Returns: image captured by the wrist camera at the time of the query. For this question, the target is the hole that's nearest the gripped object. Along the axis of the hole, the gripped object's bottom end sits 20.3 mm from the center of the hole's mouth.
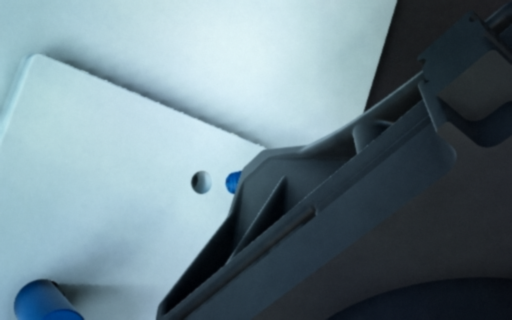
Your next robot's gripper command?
Tilt the gripped object's tail end 12° down in the image and 4° closer to the camera, pivoting on its leading end. Move the gripped object 1.7 mm down in the image and 3.2 mm closer to the camera. Then guide it straight in.
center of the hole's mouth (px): [202, 182]
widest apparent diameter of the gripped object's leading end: 21 px
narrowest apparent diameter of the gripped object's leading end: 18 px
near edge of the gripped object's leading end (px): [224, 181]
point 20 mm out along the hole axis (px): [225, 186]
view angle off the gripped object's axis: 34°
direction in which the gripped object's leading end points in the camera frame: [-0.58, 0.14, 0.80]
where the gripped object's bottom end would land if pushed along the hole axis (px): [210, 179]
